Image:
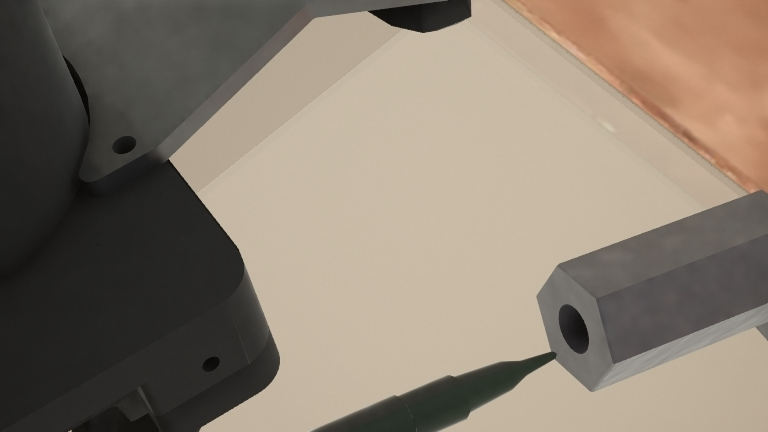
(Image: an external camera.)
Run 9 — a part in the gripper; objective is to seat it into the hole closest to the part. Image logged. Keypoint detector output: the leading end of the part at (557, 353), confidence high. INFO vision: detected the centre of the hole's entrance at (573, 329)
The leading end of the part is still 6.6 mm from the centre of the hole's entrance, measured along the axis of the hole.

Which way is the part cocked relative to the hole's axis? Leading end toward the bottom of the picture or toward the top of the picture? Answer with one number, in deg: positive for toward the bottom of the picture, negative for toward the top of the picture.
-2
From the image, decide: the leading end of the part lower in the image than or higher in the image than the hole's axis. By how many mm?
Lower, 3.2 mm
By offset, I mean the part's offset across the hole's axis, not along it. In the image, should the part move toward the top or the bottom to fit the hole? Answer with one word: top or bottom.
top
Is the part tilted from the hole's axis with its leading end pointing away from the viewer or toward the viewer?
Toward
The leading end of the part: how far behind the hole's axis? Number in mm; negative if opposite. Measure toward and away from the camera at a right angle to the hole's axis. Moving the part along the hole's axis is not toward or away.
-2.5
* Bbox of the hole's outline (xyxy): [558, 304, 589, 354]
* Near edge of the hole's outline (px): (585, 324)
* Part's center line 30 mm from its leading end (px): (423, 411)
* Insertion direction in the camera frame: [0.86, -0.29, 0.42]
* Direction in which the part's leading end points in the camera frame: [0.87, -0.34, 0.37]
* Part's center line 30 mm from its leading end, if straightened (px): (425, 404)
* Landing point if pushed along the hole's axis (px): (585, 342)
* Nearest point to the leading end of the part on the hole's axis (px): (545, 339)
